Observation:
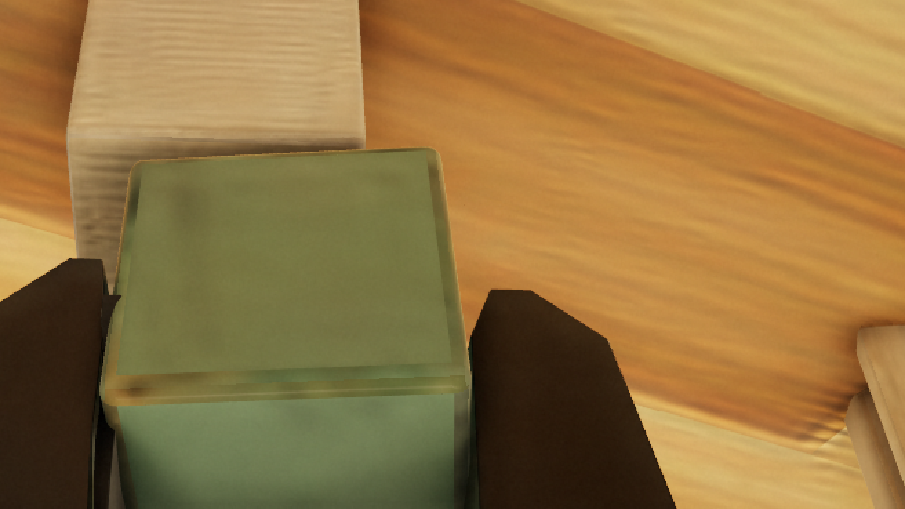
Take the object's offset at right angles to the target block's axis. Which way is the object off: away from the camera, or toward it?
toward

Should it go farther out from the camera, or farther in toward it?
Farther out from the camera, 6.5 mm.

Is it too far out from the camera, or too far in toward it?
Too far in toward the camera, 6.5 mm.

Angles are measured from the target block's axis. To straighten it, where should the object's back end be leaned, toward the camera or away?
It should be leaned away from the camera.

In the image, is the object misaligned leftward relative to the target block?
No

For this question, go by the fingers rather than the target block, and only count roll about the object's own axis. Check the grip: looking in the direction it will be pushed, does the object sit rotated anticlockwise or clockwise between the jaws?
It sits rotated anticlockwise between the jaws.

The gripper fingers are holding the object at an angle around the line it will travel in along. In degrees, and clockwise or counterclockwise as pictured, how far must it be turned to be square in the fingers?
6 degrees, clockwise

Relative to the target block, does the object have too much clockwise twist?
No.

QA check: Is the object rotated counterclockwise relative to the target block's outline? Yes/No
Yes

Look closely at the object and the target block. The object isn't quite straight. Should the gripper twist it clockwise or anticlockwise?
clockwise
